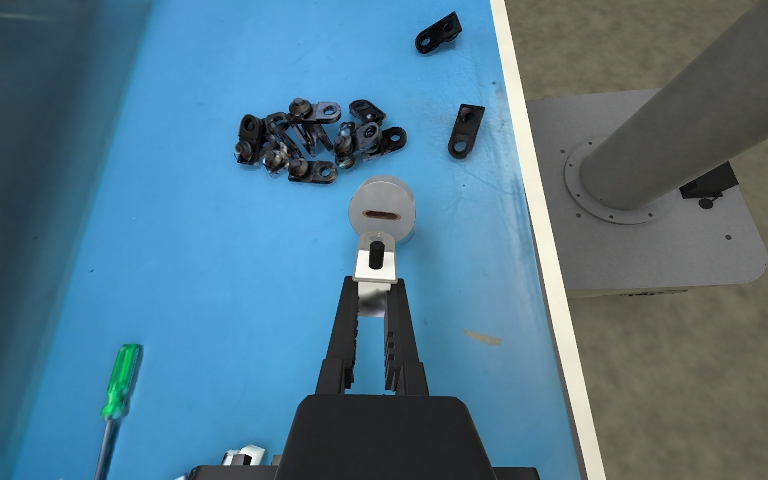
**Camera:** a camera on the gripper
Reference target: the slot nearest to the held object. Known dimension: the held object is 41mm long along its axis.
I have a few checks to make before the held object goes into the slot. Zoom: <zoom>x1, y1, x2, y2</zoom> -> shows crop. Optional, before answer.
<zoom>320, 200, 420, 300</zoom>
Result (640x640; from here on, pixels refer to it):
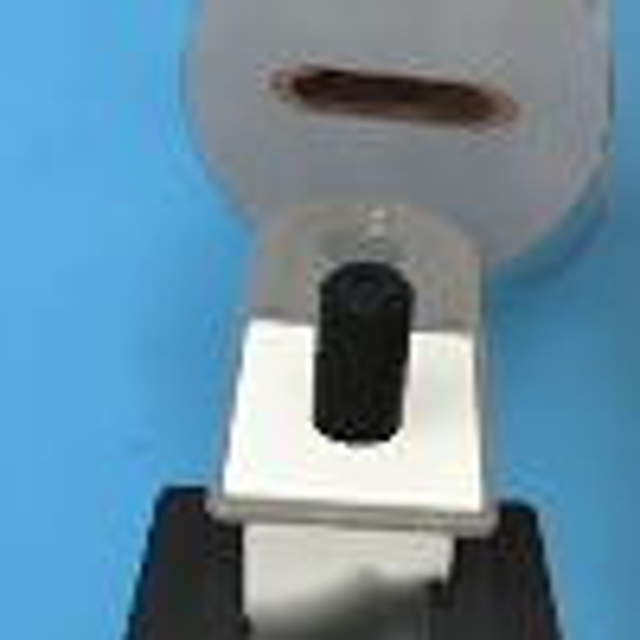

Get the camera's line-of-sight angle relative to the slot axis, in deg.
22

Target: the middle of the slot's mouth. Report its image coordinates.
[394, 98]

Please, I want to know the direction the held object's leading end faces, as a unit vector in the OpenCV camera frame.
[0.00, -0.49, 0.87]

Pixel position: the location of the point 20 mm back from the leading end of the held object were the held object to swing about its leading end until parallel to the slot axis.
[334, 324]

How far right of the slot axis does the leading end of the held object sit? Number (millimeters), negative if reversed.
0

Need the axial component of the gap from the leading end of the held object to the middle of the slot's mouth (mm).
23

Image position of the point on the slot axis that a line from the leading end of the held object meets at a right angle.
[367, 205]

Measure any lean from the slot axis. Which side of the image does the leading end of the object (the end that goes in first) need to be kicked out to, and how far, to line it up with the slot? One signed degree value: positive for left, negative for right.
-5°

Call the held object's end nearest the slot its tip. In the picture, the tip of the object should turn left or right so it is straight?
right

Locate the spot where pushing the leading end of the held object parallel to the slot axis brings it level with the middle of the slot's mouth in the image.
[392, 95]

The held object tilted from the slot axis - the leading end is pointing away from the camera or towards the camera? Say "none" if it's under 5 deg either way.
none

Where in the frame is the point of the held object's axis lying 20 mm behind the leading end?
[359, 335]

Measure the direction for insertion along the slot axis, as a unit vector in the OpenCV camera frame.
[0.08, -0.45, 0.89]

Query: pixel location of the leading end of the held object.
[365, 202]
